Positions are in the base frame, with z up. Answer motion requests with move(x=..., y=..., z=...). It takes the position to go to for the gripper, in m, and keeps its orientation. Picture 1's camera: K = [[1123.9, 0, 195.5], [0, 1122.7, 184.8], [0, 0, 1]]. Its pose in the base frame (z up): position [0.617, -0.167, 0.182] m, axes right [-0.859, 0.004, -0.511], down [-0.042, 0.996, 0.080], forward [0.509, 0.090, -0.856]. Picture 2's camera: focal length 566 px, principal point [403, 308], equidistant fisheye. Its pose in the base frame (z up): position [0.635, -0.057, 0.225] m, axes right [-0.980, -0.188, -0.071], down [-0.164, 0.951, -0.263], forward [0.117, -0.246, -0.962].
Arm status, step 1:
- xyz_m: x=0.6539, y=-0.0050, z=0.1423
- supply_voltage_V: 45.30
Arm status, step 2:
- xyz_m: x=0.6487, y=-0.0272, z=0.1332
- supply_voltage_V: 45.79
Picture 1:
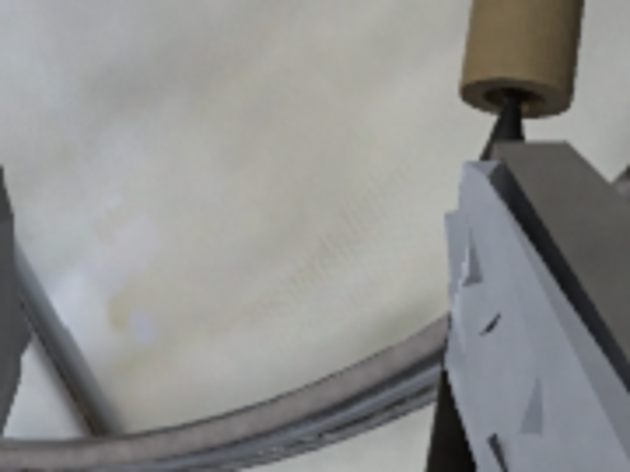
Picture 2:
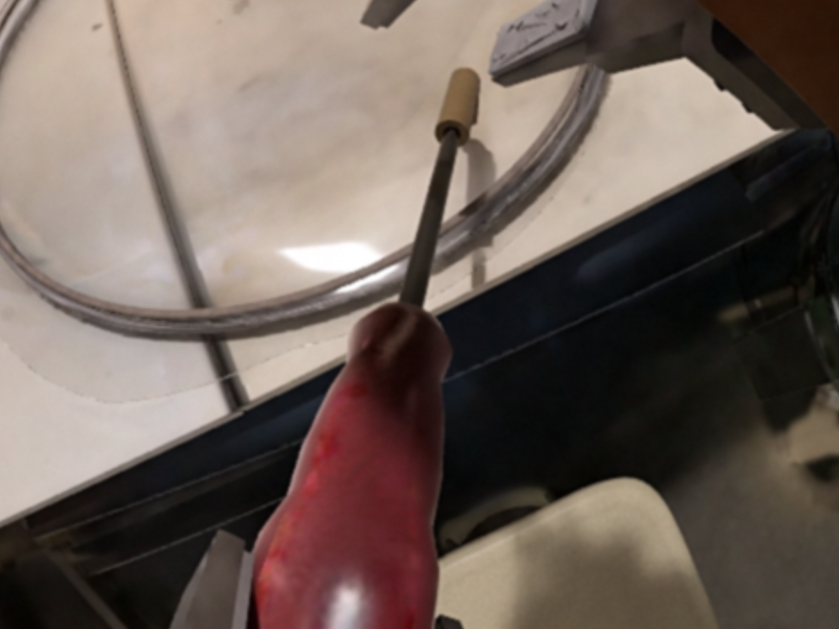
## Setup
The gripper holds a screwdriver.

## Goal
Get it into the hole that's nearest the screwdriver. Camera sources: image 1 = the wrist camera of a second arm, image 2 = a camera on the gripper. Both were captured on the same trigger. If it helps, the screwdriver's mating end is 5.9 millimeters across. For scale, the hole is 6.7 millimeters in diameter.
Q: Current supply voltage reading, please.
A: 45.79 V

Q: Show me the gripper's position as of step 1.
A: x=0.6539, y=-0.0050, z=0.1423
